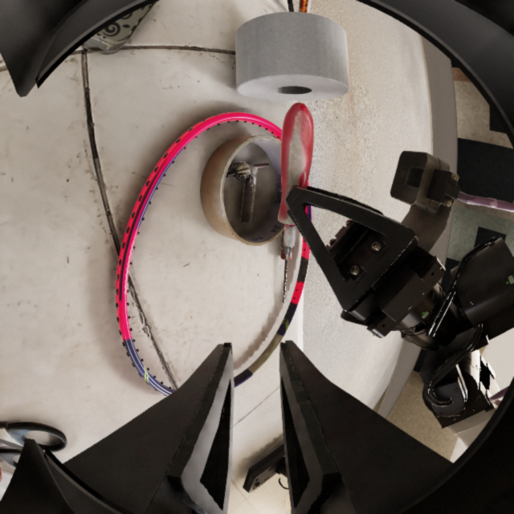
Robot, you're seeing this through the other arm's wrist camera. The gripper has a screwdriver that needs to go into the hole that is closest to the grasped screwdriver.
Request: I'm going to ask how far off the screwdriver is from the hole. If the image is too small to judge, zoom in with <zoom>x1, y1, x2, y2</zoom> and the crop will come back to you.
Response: <zoom>220, 50, 390, 220</zoom>
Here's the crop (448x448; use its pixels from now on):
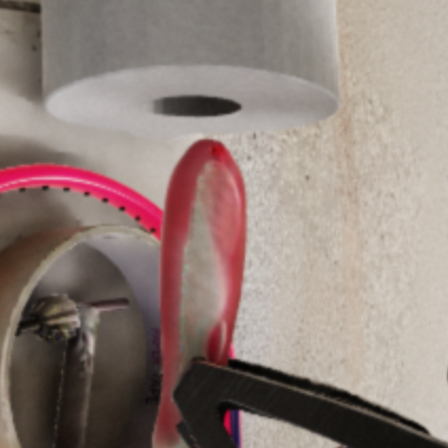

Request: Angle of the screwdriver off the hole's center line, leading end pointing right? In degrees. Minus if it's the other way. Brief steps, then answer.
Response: Leading end at [209, 140]
50 mm back along its center line: [196, 339]
If it were straight, that would be at [211, 340]
The difference has a component of 14.5 px left
At about 4.06 px/mm, that's 14.5 / 4.06 = 3.6 mm
Its rear end leans asin(3.6 / 50) = 4° that way, so its leading end points right
Answer: 4
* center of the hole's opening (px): [192, 107]
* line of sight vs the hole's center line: 77°
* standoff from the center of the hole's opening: 12.3 mm
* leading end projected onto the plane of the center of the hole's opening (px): [207, 93]
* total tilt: 4°
